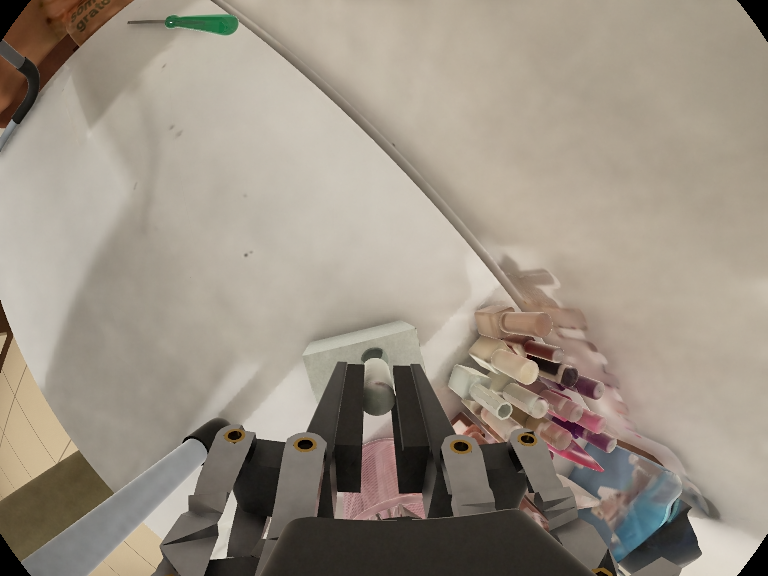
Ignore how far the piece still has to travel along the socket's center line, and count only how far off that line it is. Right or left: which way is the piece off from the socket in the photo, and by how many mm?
Left, 2 mm
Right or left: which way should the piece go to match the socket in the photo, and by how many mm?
Right, 2 mm
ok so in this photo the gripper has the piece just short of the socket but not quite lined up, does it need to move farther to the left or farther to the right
farther to the right
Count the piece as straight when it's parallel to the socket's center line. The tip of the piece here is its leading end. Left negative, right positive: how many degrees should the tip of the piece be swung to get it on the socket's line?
-4°
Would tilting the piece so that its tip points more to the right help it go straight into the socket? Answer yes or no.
no
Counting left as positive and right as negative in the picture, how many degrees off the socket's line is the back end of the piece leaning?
4°
